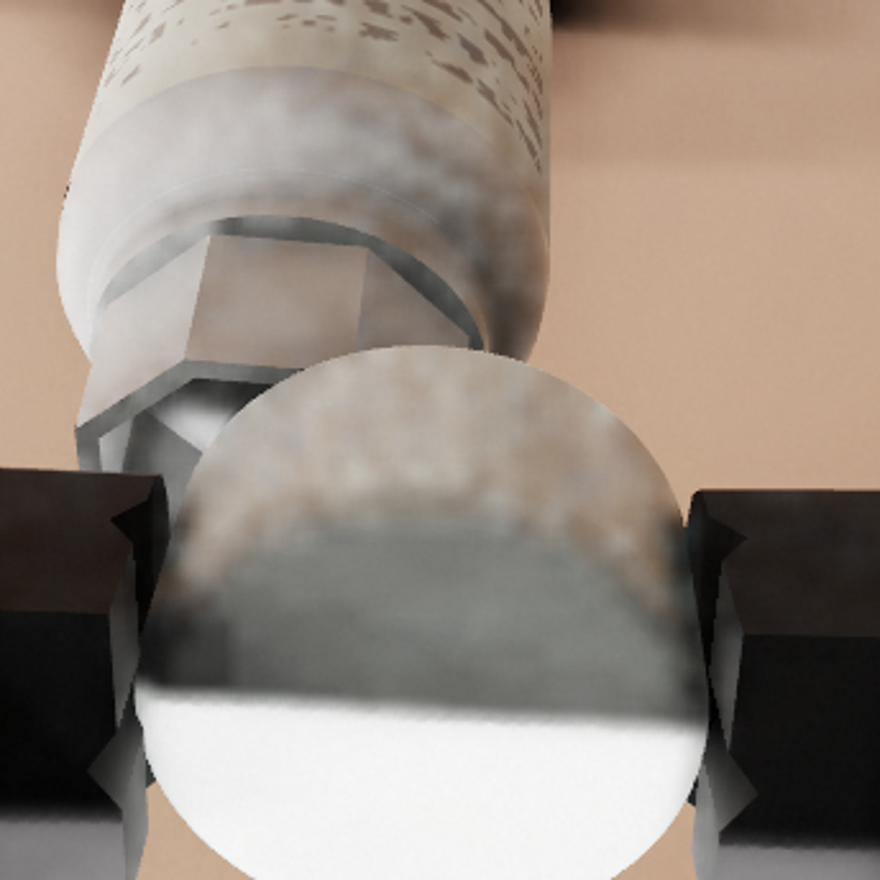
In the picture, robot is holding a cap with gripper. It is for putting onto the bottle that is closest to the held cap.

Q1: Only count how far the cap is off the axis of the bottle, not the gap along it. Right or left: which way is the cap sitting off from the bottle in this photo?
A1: right
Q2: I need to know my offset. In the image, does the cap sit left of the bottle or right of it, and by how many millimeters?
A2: Right of it, 9.9 mm
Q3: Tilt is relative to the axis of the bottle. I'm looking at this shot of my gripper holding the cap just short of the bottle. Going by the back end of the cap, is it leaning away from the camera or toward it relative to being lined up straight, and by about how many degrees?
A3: Toward the camera, 15°
